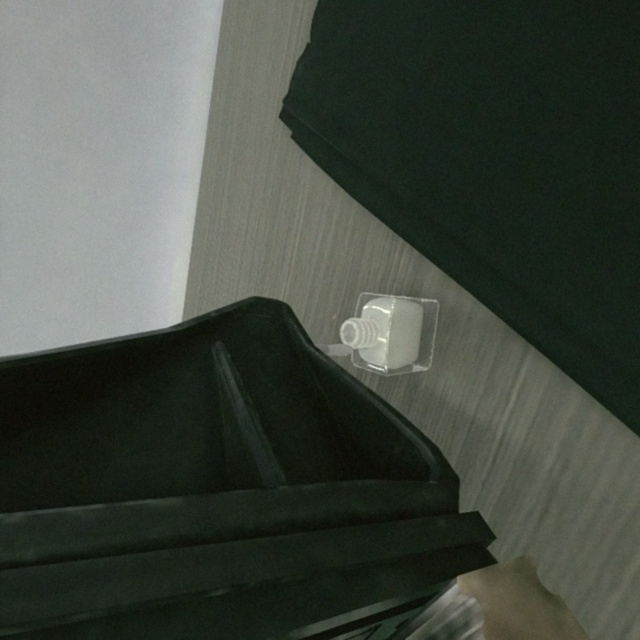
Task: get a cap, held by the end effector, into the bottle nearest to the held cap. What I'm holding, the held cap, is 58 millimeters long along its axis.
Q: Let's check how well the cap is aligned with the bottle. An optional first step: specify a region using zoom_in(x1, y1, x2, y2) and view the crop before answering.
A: zoom_in(280, 310, 380, 410)
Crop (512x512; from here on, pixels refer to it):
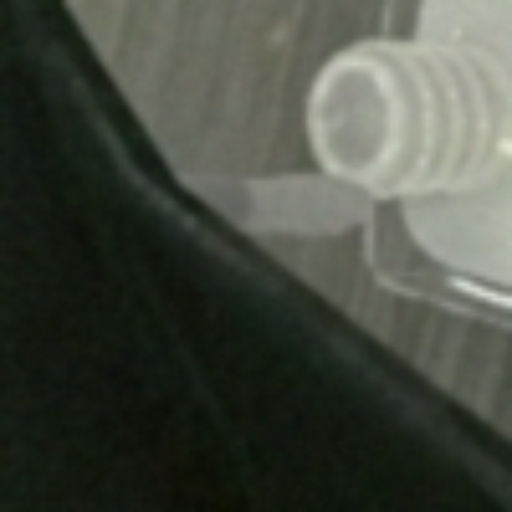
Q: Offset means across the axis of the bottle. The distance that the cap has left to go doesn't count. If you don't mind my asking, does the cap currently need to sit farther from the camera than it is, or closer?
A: farther
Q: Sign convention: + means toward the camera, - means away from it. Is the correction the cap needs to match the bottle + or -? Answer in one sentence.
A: The correction is -.
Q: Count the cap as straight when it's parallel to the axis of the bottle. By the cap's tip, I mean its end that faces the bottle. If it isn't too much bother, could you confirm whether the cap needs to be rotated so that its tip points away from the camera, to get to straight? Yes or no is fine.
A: Yes
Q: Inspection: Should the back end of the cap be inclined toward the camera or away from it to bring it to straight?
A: The back end should be inclined 4° toward the camera.
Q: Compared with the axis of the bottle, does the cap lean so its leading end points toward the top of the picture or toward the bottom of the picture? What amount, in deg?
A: Down, 1 degree
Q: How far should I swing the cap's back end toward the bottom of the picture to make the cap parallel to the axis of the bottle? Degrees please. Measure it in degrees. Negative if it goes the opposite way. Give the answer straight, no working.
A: +1
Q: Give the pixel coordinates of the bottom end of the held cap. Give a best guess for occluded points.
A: (365, 202)
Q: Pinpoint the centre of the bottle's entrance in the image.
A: (351, 119)
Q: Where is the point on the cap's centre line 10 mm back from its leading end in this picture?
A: (255, 205)
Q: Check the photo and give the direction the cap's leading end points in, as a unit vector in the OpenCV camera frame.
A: [0.82, 0.03, 0.57]
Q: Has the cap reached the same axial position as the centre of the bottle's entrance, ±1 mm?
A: Yes
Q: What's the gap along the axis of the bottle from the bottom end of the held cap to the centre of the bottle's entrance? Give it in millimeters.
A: 0.8 mm
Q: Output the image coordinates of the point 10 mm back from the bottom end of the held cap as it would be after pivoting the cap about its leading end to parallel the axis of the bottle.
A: (261, 208)
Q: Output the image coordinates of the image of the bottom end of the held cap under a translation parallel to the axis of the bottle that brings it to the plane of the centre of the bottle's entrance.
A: (372, 201)
